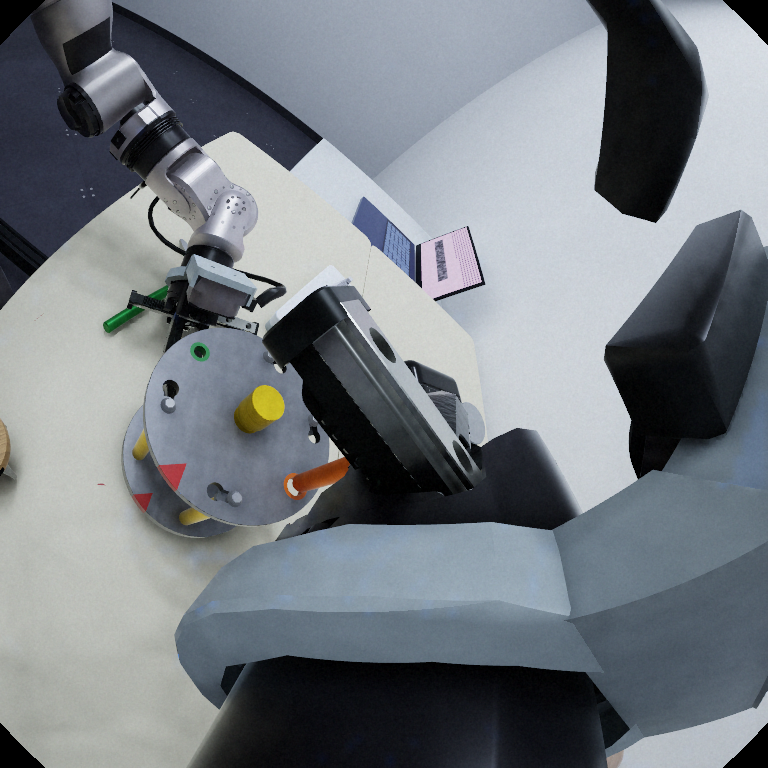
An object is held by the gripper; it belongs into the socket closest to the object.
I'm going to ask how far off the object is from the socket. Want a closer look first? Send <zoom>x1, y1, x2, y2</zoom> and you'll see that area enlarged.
<zoom>270, 430, 370, 530</zoom>
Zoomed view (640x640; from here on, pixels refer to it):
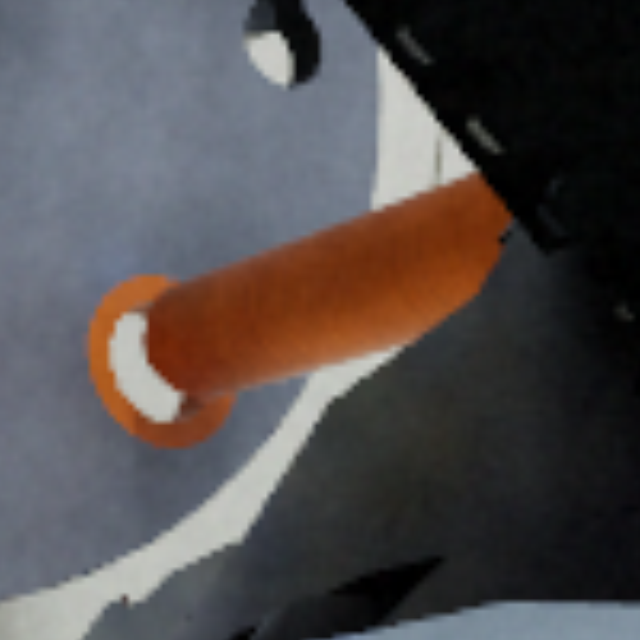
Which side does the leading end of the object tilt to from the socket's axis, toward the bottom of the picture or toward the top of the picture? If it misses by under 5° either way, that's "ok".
ok
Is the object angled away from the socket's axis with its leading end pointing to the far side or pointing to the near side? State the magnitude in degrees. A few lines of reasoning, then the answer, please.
Leading end at [180, 345]
50 mm back along its center line: [451, 257]
If it were straight, that would be at [505, 218]
The difference has a component of 60.0 px to the near side
At about 8.6 px/mm, that's 60.0 / 8.6 = 7.0 mm
Its rear end leans asin(7.0 / 50) = 8° that way, so its leading end points to the far side
Final answer: far side, 8°
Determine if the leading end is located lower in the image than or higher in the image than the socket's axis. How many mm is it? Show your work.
Leading end at [180, 345], socket at [163, 361]
Gap along the axis ≈ 3.2 mm
Pushed straight in, it lands at [163, 351]
Its miss has a component of 8.7 px toward the top of the picture
Scale that way ≈ 9.88 px/mm
Offset = 8.7 / 9.88 = 0.9 mm
Final answer: higher, 0.9 mm
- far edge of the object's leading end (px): [220, 330]
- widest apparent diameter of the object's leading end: 98 px
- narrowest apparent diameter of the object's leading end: 85 px
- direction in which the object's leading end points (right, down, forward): [-0.64, 0.37, 0.68]
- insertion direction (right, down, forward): [-0.72, 0.41, 0.56]
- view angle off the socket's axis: 35°
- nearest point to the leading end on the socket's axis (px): [181, 354]
